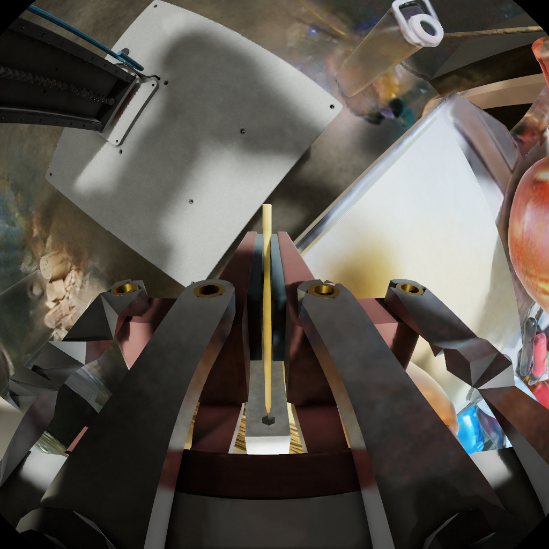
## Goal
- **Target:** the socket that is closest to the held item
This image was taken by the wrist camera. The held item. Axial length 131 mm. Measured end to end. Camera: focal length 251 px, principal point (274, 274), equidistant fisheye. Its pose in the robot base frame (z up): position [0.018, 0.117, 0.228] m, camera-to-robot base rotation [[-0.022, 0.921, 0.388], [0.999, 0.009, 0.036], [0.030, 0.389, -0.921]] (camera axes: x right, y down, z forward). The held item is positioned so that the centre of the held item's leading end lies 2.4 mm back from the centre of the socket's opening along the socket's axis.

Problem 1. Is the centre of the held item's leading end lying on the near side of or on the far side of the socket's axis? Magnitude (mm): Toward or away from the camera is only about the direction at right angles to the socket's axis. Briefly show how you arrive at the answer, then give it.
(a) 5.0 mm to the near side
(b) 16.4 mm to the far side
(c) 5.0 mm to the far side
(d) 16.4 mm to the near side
Leading end at (268, 412), socket at (268, 420)
Gap along the axis ≈ 2.4 mm
Pushed straight in, it lands at (268, 414)
Its miss has a component of 5.8 px to the far side
Scale that way ≈ 1.16 px/mm
Offset = 5.8 / 1.16 = 5.0 mm
=> c

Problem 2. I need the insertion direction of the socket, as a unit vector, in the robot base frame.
[1.00, 0.00, 0.00]

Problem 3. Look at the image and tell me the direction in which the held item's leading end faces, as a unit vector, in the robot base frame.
[1.00, 0.01, 0.01]

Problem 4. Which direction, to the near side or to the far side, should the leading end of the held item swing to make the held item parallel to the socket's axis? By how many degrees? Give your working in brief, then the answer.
Leading end at (268, 412)
50 mm back along its center line: (267, 359)
If it were straight, that would be at (268, 359)
The difference has a component of 0.5 px to the far side
At about 1.21 px/mm, that's 0.5 / 1.21 = 0.4 mm
Its rear end leans asin(0.4 / 50) = 0° that way
=> 0°

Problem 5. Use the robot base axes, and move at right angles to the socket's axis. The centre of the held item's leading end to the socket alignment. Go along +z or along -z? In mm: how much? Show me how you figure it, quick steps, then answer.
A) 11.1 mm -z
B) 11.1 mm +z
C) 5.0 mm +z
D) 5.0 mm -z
Move right ≈ 0.2 mm, along [0.00, 1.00, 0.02]
Move to the far side ≈ -5.0 mm, along [0.00, 0.02, -1.00]
z: 0.2 × 0.02 + -5.0 × -1.0 = 5.0 mm
=> C

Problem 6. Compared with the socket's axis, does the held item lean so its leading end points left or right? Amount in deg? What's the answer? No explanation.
1° right
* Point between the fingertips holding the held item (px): (267, 255)
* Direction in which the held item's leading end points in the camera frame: [-0.01, 0.92, 0.38]
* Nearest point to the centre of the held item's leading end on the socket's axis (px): (268, 418)
